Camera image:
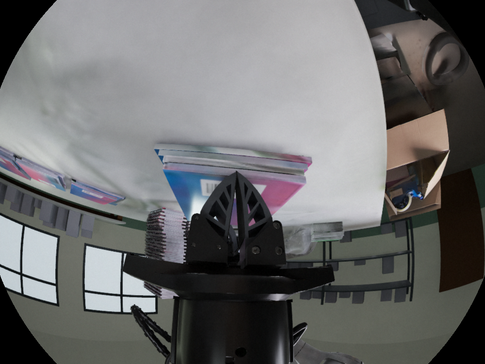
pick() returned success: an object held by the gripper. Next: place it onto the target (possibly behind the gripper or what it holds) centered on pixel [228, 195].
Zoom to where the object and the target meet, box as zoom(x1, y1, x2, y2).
zoom(80, 0, 380, 300)
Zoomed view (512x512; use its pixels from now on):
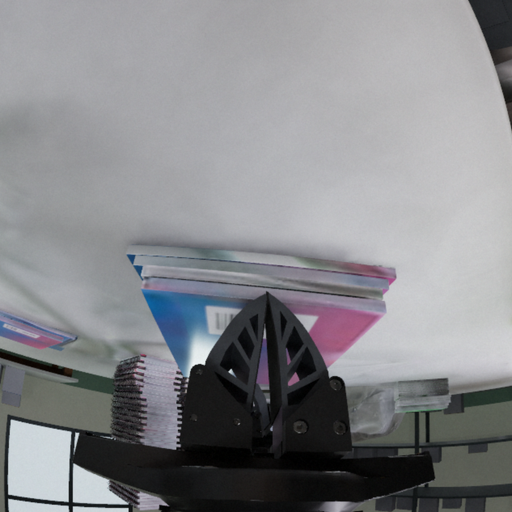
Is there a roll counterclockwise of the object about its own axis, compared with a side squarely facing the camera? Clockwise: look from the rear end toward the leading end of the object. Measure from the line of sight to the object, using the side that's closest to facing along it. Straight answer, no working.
no
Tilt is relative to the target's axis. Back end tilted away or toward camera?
toward
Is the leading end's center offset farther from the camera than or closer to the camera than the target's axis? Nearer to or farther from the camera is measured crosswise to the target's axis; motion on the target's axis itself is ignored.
closer
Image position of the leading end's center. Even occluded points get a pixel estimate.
(253, 347)
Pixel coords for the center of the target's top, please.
(253, 332)
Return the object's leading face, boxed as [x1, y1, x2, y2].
[143, 276, 385, 379]
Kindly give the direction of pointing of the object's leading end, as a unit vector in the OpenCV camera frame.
[0.03, -0.89, 0.45]
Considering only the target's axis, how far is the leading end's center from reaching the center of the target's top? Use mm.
16.2 mm
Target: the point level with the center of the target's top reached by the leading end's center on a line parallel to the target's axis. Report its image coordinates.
(254, 329)
